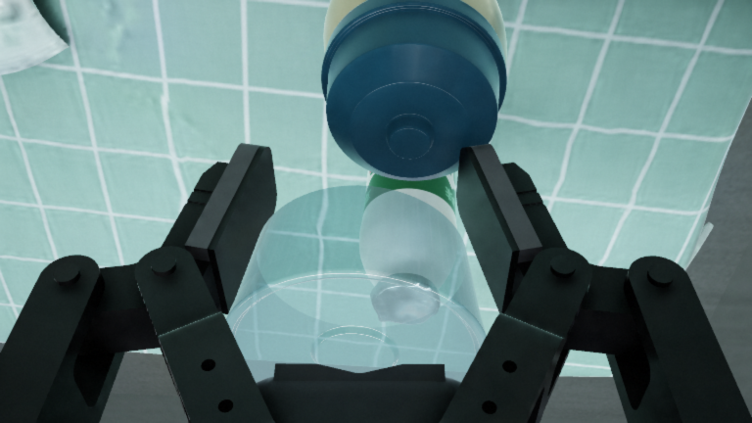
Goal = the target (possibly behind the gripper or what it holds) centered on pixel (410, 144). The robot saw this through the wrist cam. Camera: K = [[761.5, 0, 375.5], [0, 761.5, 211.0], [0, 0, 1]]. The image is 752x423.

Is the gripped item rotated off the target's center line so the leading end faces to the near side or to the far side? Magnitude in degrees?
Far side, 1°
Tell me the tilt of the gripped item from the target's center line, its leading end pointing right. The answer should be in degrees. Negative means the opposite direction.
-1
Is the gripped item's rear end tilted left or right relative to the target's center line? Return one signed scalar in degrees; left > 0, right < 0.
-1
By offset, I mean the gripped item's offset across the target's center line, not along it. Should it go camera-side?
Yes.
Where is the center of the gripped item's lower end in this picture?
(361, 263)
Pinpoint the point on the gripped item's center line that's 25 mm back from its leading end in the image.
(354, 355)
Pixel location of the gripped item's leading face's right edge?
(467, 269)
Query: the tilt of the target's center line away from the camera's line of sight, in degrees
40°
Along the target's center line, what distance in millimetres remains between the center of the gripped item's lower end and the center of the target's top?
27.2 mm
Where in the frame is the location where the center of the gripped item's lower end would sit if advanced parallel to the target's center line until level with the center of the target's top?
(369, 182)
